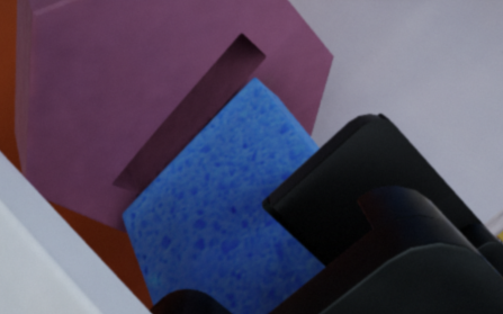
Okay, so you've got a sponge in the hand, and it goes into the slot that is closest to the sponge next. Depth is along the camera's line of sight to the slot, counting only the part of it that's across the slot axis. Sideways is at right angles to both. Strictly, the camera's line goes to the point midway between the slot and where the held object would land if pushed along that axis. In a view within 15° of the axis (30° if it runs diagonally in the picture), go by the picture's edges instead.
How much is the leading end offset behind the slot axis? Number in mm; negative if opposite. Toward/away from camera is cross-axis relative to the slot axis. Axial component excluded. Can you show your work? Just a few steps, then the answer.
Leading end at (194, 156), slot at (186, 121)
Gap along the axis ≈ 9.5 mm
Pushed straight in, it lands at (186, 143)
Its miss has a component of 17.8 px away from the viewer
Scale that way ≈ 2.04 px/mm
Offset = 17.8 / 2.04 = 8.7 mm
=> 8.7
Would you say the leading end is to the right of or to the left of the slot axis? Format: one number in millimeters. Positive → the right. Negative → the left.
-4.5
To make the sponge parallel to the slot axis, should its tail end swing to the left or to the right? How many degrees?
3 degrees right
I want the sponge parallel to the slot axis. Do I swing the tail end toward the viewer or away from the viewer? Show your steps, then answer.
If it were straight, the sponge would be seen about 40° from end-on
It's seen about 43° from end-on
Its tail end leans 43 - 40 = 3° away from the viewer, so its leading end points toward the viewer
=> Toward
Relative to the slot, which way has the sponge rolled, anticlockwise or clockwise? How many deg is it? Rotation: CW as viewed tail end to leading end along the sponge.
1 degree anticlockwise
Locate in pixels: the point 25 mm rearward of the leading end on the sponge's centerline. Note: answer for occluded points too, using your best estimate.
(216, 199)
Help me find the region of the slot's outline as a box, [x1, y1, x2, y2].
[110, 31, 267, 197]
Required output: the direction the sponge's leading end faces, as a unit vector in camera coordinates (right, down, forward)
[-0.36, -0.69, 0.63]
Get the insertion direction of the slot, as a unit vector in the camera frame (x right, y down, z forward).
[-0.38, -0.64, 0.66]
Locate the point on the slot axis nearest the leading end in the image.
(194, 134)
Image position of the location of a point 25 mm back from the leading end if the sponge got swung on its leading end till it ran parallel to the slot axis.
(218, 195)
